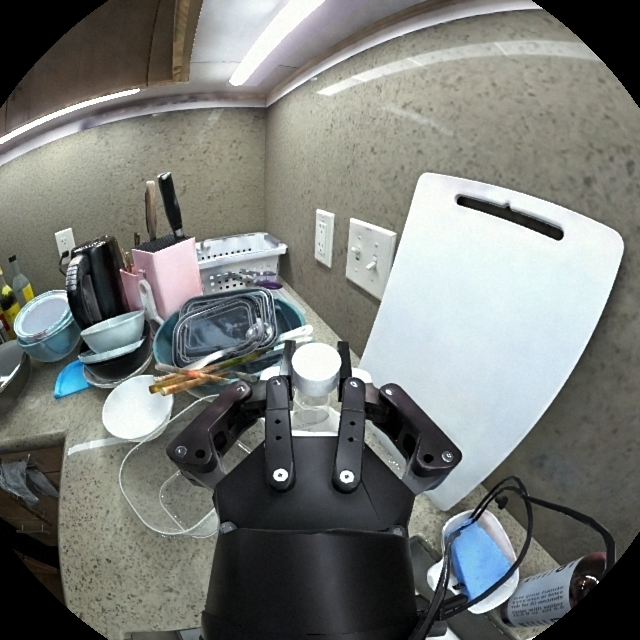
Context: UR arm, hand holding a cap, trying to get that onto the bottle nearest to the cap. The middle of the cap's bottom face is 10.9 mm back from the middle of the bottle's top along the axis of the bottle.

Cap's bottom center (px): [316, 376]
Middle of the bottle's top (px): [312, 396]
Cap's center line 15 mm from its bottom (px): [316, 362]
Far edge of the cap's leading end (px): [316, 358]
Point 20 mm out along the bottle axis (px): [313, 374]
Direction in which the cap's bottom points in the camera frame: [-0.03, 0.74, 0.67]
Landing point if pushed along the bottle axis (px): [315, 388]
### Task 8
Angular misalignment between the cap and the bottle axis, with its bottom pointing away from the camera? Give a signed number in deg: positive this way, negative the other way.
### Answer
10
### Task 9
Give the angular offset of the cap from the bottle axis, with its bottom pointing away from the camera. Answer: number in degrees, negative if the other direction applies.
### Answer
10
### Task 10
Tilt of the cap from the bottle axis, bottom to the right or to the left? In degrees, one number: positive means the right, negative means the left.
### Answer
0
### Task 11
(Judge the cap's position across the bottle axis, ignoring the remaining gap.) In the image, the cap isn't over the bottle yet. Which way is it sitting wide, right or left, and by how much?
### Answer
Right, 2 mm
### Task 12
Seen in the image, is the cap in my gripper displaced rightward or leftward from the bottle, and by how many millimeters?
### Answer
Rightward, 2 mm
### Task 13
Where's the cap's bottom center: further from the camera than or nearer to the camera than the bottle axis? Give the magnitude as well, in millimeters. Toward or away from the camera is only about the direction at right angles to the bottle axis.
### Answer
Further, 8 mm
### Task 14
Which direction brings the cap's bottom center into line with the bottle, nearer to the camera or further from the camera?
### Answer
Nearer
